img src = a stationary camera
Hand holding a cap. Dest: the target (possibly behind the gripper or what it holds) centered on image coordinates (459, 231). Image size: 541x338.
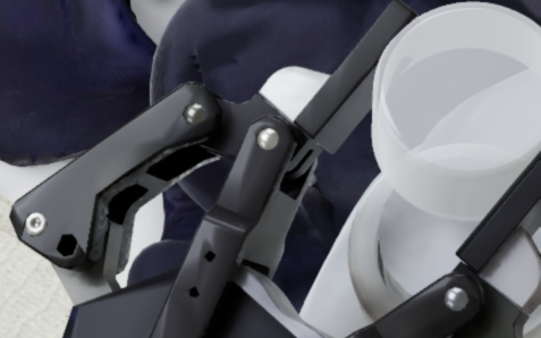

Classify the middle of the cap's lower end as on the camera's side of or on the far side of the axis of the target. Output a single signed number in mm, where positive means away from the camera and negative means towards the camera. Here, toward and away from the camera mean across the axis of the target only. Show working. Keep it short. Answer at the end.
Leading end at [468, 130], target at [459, 231]
Gap along the axis ≈ 20.6 mm
Pushed straight on, it lands at [472, 163]
Its miss has a component of 65.7 px away from the camera
Scale that way ≈ 3.74 px/mm
Offset = 65.7 / 3.74 = 17.6 mm
Final answer: 17.6

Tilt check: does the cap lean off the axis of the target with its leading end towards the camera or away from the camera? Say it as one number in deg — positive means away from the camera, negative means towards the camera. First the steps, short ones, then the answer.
If it were straight, the cap would be seen about 24° from end-on
It's seen about 23° from end-on
Its back end leans 24 - 23 = 1° towards the camera, so its leading end points away from the camera
Final answer: 1

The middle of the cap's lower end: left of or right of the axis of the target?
Right

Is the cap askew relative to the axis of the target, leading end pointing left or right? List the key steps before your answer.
Leading end at [468, 130]
20 mm back along its center line: [470, 97]
If it were straight, that would be at [464, 96]
The difference has a component of 5.5 px right
At about 4.44 px/mm, that's 5.5 / 4.44 = 1.2 mm
Its back end leans asin(1.2 / 20) = 3° that way, so its leading end points left
Final answer: Left
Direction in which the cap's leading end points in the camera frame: [0.14, 0.36, 0.92]
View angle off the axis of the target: 20°
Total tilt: 4°
